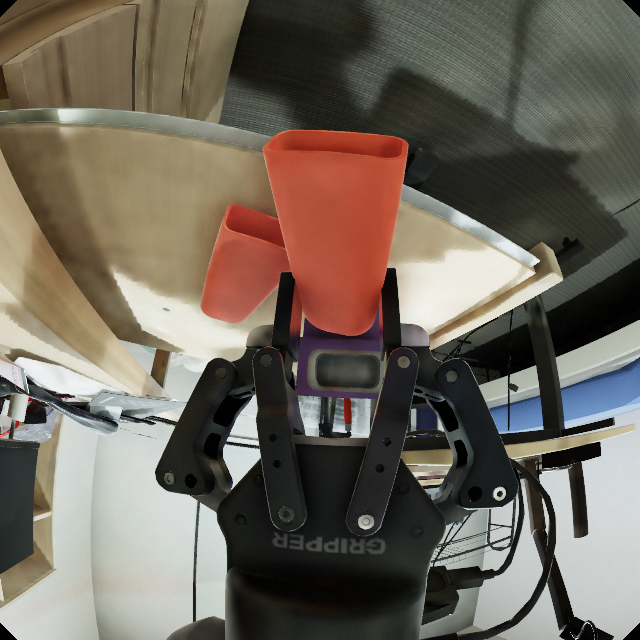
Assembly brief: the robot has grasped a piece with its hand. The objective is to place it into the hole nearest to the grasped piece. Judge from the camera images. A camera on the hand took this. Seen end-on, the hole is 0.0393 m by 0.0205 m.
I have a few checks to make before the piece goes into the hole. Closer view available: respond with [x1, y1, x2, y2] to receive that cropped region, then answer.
[200, 130, 560, 490]
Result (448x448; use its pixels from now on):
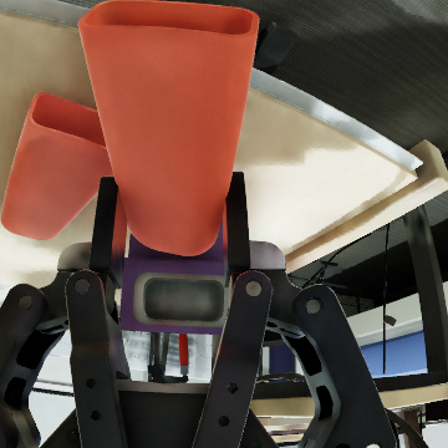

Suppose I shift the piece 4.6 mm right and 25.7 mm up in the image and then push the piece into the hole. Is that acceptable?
No. That move goes the wrong way. Tilt the piece's tail end 22 deg down in the image, pivoting on its leading end. Turn it 12 deg counterclockwise, as seen from its tail end. Move the piece 4.6 mm right and 25.7 mm down in the image. Then slide it straight in.

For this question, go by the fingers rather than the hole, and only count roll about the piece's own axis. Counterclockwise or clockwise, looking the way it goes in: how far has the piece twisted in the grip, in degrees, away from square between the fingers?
clockwise, 12 degrees
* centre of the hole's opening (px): (183, 299)
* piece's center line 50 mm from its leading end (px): (172, 159)
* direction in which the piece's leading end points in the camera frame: [0.06, 0.56, 0.82]

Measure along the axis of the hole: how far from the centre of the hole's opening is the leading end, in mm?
Can't tell exactly when looking along the axis: about 6 to 25 mm. A side view would help.
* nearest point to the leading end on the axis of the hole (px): (185, 298)
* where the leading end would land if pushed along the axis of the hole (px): (173, 247)
